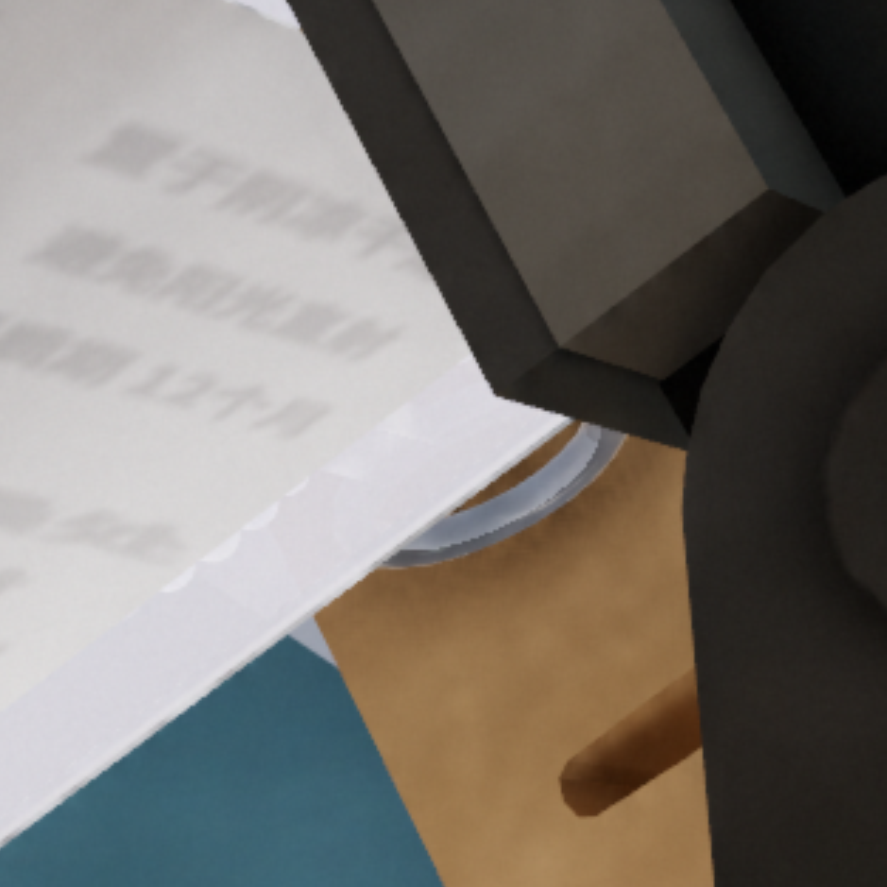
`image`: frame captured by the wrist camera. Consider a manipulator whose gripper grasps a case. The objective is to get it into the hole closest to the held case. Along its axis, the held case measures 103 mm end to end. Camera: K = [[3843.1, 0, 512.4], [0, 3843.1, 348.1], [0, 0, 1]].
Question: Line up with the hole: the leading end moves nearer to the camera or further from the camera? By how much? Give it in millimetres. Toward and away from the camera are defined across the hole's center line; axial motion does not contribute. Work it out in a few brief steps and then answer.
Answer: Leading end at [563, 490], hole at [692, 711]
Gap along the axis ≈ 1.8 mm
Pushed straight in, it lands at [586, 495]
Its miss has a component of 146.3 px further from the camera
Scale that way ≈ 21.81 px/mm
Offset = 146.3 / 21.81 = 6.7 mm
Answer: Nearer, 6.7 mm
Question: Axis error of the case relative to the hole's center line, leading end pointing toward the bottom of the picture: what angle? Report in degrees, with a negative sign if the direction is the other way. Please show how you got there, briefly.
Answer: Leading end at [563, 490]
30 mm back along its center line: [115, 366]
If it were straight, that would be at [116, 380]
The difference has a component of 13.6 px toward the top of the picture
At about 29.85 px/mm, that's 13.6 / 29.85 = 0.5 mm
Its tail end leans asin(0.5 / 30) = 1° that way, so its leading end points toward the bottom of the picture
Answer: 1
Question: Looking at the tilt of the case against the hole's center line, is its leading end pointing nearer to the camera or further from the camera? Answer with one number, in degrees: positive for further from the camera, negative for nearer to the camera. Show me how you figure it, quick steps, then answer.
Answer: Leading end at [563, 490]
30 mm back along its center line: [115, 366]
If it were straight, that would be at [116, 380]
The difference has a component of 4.7 px further from the camera
At about 23.74 px/mm, that's 4.7 / 23.74 = 0.2 mm
Its tail end leans asin(0.2 / 30) = 0° that way
Answer: 0
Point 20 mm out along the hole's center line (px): [423, 669]
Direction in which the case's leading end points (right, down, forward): [0.51, 0.17, 0.84]
